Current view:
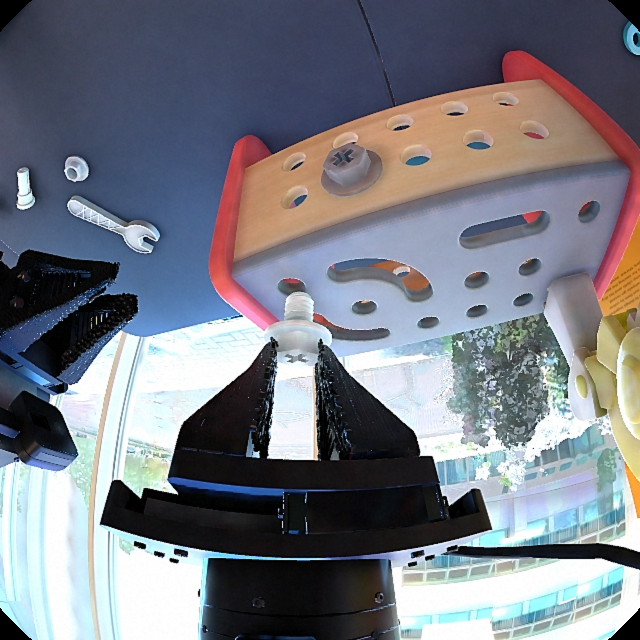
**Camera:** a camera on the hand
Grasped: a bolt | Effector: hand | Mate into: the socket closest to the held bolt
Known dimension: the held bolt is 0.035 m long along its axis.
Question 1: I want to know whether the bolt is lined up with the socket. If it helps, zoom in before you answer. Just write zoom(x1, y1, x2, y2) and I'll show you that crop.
zoom(220, 240, 340, 360)
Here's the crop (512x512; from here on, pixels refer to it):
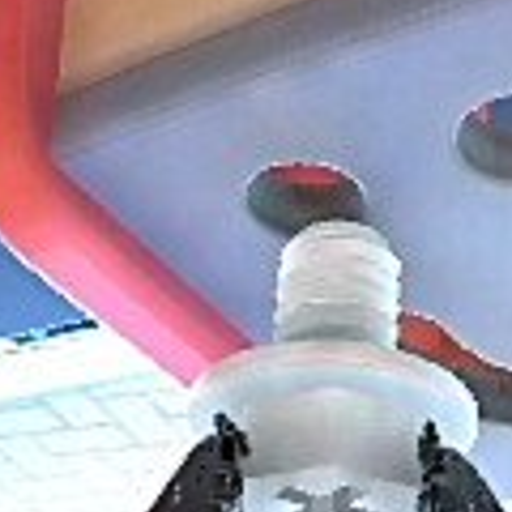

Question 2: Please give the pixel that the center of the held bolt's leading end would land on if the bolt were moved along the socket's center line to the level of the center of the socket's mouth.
(339, 207)

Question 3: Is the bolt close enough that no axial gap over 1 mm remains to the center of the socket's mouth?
no

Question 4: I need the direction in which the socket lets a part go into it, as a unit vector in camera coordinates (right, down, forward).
[0.01, -0.86, 0.52]

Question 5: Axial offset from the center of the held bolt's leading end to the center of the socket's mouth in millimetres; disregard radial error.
7 mm

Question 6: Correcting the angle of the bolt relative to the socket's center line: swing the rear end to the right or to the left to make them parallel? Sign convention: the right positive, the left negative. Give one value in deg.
0

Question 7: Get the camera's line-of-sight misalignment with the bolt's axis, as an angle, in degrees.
56 deg

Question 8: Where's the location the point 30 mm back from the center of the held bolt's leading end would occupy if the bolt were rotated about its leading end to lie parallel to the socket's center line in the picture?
(326, 464)

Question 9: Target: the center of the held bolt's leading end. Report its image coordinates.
(337, 249)

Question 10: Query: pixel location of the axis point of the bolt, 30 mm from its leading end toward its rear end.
(326, 465)

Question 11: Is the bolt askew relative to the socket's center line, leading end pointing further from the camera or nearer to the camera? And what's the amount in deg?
nearer, 1 deg

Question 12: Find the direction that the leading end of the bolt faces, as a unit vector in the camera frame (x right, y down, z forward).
[0.01, -0.86, 0.51]

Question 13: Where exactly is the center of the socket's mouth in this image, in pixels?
(304, 202)
